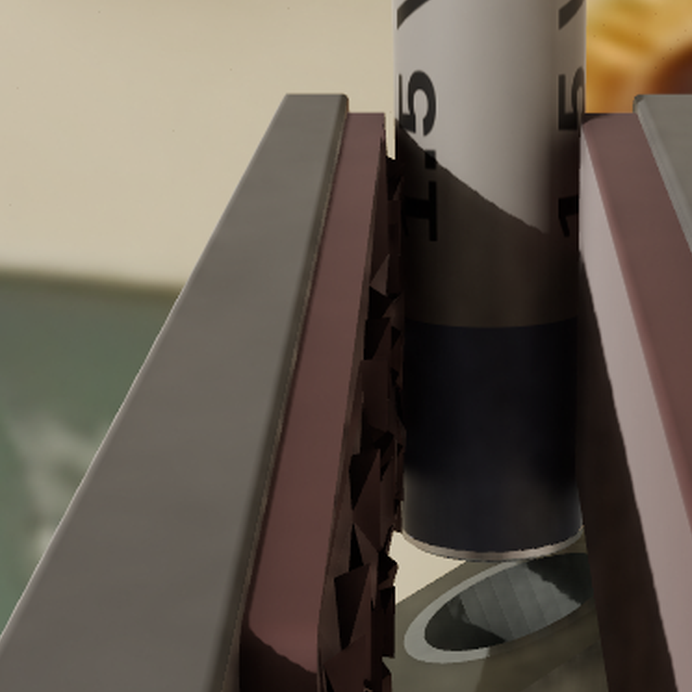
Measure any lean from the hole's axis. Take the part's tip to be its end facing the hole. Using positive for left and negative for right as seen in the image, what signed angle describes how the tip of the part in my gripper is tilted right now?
21°
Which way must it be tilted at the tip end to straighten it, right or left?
right
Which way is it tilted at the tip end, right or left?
left
